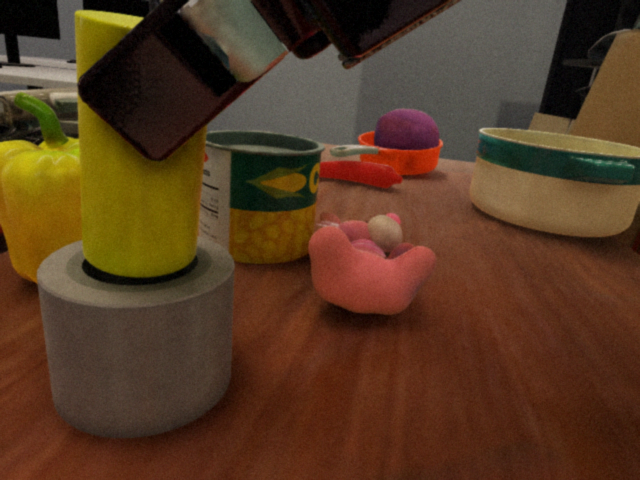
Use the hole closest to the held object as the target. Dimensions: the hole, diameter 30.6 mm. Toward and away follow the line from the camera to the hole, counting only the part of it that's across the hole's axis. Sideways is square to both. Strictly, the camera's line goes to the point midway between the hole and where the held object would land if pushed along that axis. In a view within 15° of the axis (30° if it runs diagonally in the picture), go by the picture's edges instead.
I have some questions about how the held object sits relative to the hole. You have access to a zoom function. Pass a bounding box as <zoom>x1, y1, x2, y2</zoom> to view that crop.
<zoom>40, 130, 240, 330</zoom>
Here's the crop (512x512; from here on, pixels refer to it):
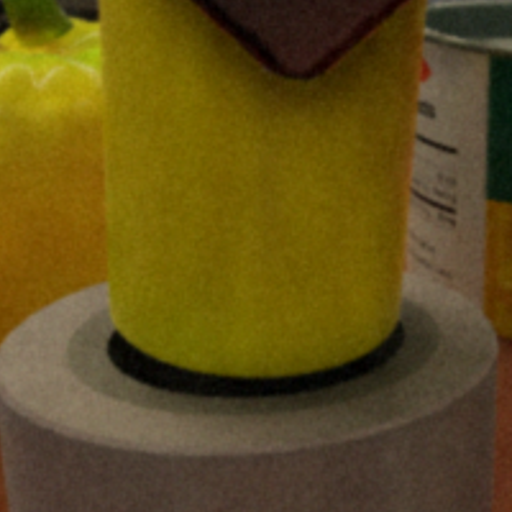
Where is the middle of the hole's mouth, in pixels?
(262, 335)
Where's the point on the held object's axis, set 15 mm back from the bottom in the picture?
(263, 180)
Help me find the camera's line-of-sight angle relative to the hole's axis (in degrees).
67
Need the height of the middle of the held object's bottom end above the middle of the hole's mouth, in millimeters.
3.6
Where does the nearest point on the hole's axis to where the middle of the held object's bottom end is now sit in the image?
(260, 305)
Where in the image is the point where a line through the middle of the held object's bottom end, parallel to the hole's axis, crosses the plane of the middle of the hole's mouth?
(261, 336)
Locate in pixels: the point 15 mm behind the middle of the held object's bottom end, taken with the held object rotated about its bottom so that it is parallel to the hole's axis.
(254, 173)
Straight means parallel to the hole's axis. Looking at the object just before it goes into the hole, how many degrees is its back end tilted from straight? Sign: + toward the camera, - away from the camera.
+8°
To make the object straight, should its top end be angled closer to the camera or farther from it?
It should be angled farther from the camera.
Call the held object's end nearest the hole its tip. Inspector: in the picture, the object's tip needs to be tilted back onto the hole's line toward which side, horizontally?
Right
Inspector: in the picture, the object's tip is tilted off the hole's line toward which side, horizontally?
Left
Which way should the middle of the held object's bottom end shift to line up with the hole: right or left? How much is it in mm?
0.0 mm
